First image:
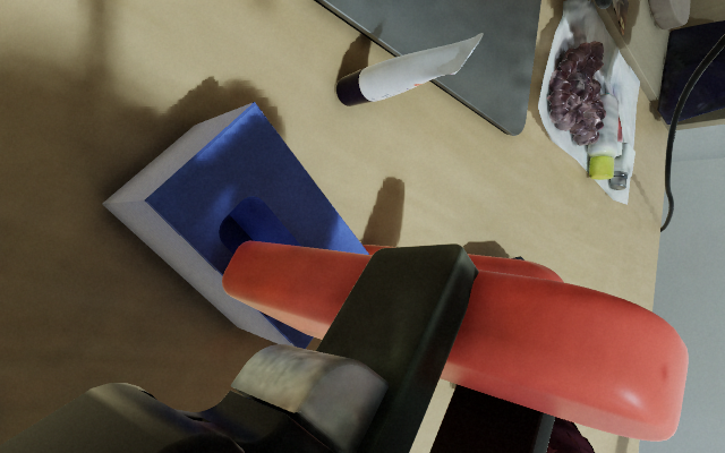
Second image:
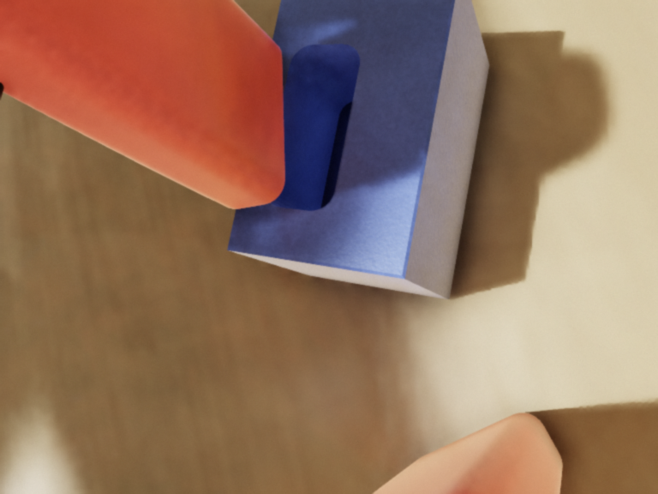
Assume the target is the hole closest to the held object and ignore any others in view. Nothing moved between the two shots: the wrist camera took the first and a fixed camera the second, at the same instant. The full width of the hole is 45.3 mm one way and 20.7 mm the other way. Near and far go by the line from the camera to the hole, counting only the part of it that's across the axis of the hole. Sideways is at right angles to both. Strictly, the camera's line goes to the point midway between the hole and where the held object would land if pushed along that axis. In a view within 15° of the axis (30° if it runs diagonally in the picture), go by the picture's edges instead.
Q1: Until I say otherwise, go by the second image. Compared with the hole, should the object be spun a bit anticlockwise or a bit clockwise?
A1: clockwise

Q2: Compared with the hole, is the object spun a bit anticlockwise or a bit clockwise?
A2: anticlockwise

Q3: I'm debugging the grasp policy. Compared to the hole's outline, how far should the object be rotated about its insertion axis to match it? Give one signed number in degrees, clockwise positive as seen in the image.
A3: 14.8°

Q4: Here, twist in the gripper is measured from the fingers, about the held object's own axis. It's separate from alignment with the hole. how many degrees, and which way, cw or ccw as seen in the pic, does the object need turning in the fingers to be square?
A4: 14.0° cw

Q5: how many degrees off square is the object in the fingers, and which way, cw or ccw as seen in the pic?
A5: 14.0° ccw

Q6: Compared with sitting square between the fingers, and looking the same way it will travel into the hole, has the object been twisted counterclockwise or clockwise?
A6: counterclockwise

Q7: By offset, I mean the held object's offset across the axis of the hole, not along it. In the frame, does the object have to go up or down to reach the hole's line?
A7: It has to go up in the frame.

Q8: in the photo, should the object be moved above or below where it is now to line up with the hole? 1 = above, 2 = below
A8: 1

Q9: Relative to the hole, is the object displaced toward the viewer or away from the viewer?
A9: Away from the viewer

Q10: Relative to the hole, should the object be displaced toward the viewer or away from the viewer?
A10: Toward the viewer
